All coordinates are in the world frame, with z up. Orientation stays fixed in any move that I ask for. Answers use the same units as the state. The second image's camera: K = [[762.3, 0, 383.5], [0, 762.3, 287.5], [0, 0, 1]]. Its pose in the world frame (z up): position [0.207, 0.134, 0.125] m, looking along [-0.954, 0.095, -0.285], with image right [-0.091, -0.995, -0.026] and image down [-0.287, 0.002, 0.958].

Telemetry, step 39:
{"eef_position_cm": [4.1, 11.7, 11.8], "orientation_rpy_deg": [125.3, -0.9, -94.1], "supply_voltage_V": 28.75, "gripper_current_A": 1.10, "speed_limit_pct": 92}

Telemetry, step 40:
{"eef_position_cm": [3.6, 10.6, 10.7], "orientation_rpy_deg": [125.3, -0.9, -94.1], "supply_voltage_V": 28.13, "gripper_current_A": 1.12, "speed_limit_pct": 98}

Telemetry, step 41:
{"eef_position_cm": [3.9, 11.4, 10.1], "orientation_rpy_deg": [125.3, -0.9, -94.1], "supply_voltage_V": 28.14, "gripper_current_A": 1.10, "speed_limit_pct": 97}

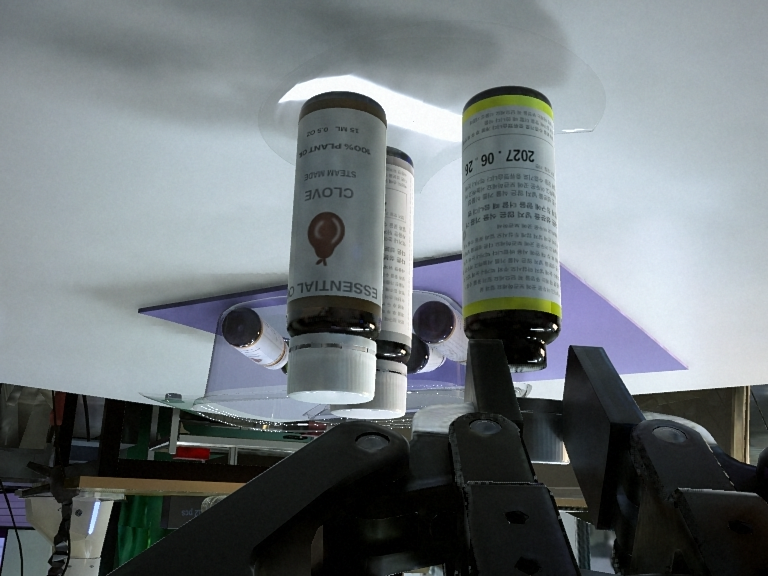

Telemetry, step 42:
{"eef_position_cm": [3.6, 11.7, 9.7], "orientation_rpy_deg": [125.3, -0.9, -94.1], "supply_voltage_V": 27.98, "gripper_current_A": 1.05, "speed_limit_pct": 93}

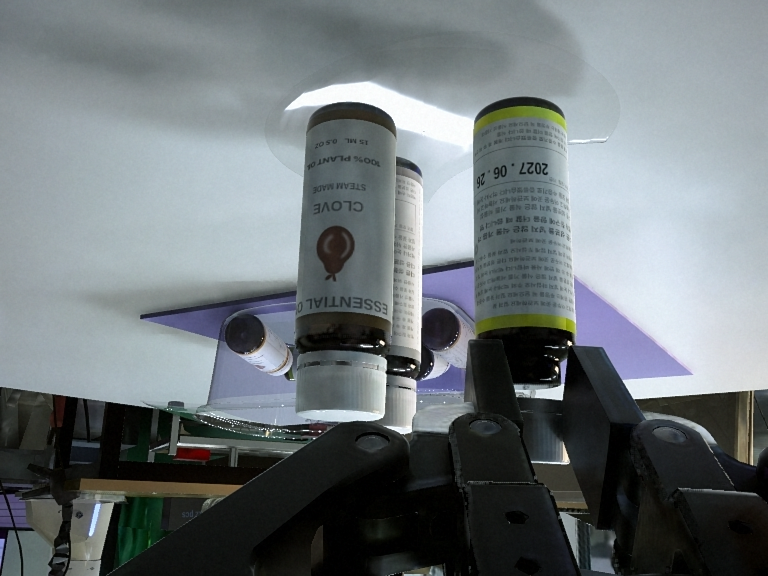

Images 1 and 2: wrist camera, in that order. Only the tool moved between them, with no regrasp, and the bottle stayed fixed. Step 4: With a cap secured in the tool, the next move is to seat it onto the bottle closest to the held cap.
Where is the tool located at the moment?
[3.6, 11.7, 9.7]

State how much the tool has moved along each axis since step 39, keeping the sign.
[-0.5, 0.0, -2.1]
